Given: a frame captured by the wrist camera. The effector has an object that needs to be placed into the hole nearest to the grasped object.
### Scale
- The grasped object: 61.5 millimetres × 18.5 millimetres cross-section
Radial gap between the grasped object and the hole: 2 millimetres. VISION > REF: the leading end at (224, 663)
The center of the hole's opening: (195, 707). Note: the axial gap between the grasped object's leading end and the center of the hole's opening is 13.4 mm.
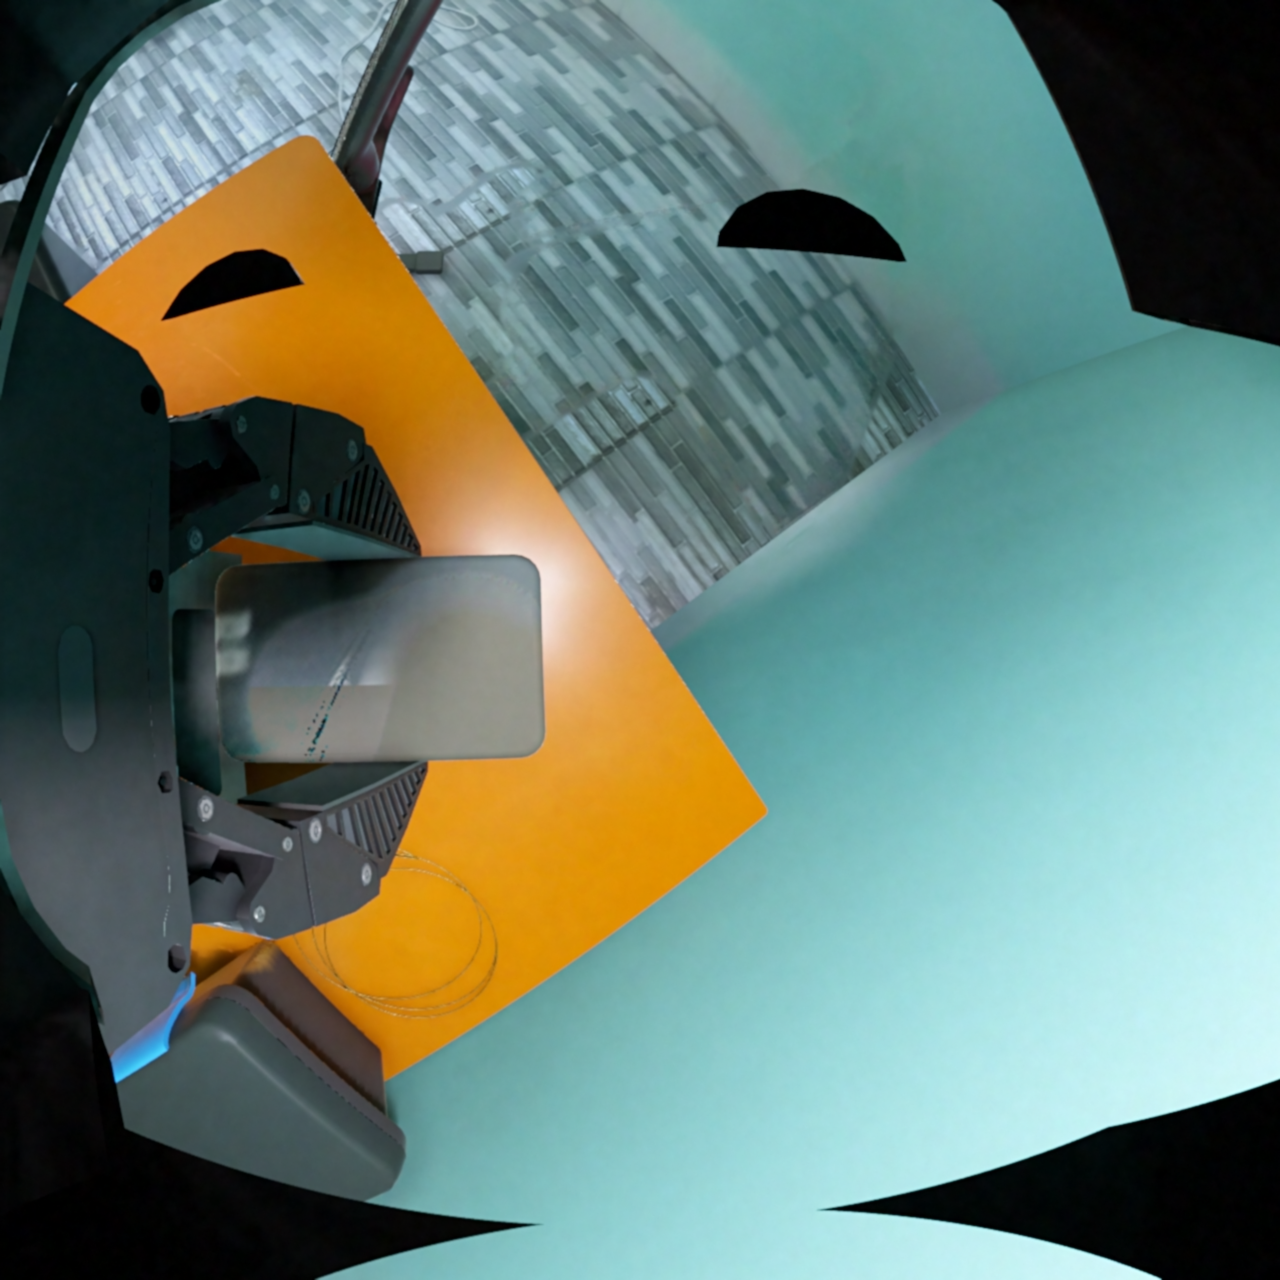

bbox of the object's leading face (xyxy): [213, 575, 240, 752]
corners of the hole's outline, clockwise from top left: (172, 608), (215, 609), (222, 795), (181, 810)
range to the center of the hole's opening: 23.5 cm
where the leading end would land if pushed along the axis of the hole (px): (196, 661)
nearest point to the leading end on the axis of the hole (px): (224, 711)
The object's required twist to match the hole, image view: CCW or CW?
CCW
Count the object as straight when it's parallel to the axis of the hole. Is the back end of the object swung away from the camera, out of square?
Yes
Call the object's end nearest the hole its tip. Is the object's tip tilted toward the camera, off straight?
Yes.
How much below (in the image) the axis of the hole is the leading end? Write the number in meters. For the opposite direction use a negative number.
-0.0153
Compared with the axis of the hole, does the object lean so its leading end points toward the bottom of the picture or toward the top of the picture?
down
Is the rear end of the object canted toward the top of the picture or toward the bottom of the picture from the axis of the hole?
up
